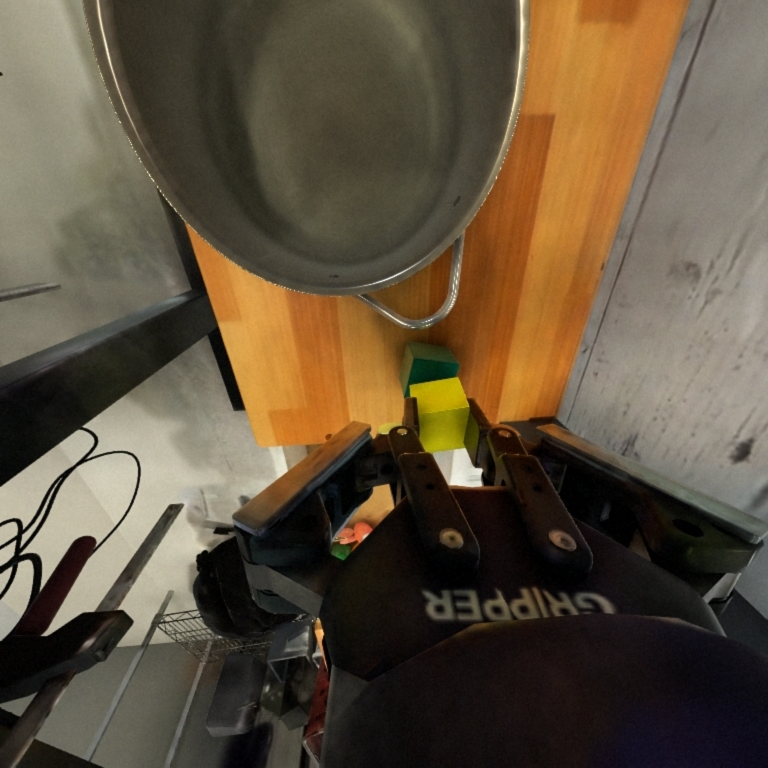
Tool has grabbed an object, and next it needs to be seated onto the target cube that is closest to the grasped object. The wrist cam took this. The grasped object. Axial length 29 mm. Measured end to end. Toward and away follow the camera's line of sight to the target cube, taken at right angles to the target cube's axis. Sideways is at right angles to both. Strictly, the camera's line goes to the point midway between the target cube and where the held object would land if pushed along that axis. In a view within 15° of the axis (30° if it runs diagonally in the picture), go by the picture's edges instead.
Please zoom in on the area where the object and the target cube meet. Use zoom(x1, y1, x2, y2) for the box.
zoom(360, 310, 500, 450)
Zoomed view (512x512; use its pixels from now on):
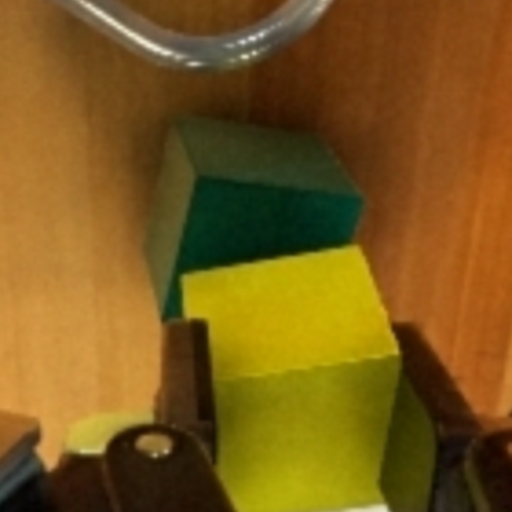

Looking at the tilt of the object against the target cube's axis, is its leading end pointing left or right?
right

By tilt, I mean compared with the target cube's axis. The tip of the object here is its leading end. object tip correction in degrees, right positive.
-6

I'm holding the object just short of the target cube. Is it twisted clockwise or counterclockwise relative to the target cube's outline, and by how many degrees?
Counterclockwise, 22 degrees.

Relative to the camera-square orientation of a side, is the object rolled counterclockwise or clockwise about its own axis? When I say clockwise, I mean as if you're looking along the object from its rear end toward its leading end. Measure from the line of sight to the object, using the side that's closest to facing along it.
clockwise

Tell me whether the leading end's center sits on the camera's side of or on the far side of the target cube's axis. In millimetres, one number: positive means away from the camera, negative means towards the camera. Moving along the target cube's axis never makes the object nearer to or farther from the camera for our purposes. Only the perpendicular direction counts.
8.5

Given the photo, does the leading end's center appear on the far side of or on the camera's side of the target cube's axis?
far side

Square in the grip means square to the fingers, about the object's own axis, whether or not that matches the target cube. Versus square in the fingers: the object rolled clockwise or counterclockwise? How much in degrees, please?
counterclockwise, 12 degrees

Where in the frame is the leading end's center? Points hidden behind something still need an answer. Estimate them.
(278, 329)

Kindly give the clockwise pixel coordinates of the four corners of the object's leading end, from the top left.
(180, 272), (359, 243), (371, 382), (205, 406)

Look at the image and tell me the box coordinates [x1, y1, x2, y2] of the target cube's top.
[159, 174, 368, 346]

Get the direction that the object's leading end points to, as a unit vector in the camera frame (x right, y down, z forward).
[0.02, -0.54, 0.84]

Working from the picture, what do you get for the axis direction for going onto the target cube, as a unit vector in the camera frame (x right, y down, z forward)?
[-0.07, -0.48, 0.87]

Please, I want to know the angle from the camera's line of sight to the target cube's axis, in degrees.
31 degrees

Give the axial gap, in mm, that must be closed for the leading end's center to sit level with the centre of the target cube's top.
7.6 mm

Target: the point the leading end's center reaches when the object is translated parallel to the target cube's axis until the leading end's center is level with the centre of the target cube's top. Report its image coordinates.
(268, 306)
